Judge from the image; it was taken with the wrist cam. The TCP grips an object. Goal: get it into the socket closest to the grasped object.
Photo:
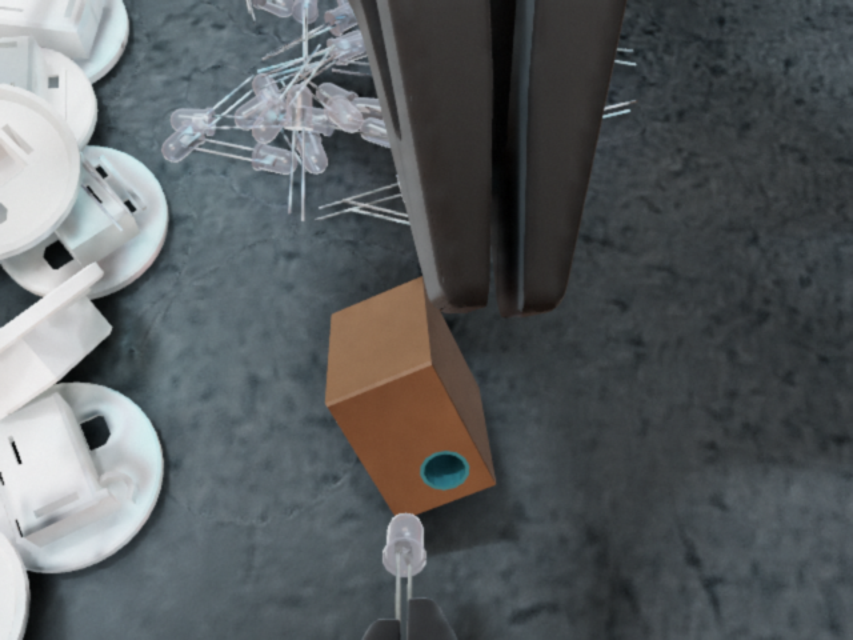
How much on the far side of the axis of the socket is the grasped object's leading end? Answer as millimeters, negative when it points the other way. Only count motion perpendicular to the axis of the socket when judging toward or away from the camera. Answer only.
-3.7
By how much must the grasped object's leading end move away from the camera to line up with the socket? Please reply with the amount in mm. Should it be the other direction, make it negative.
3.7
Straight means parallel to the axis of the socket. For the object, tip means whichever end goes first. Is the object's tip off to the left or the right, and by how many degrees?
The right, 3°
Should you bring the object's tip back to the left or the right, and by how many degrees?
The left, 3°
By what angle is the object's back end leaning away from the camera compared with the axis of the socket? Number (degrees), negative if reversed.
-8
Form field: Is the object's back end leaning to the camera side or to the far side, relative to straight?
The back end leans 8° to the camera side.
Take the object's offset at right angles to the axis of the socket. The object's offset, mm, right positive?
-6.2 mm
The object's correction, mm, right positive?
6.2 mm
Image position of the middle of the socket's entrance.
(444, 470)
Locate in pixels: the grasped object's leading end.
(406, 521)
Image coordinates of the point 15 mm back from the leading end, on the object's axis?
(402, 591)
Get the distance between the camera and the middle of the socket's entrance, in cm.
14.4 cm
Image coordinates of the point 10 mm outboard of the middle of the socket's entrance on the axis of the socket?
(449, 515)
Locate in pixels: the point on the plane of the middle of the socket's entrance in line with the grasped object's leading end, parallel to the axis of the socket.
(402, 454)
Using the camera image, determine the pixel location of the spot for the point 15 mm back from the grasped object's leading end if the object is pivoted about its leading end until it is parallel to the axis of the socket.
(410, 604)
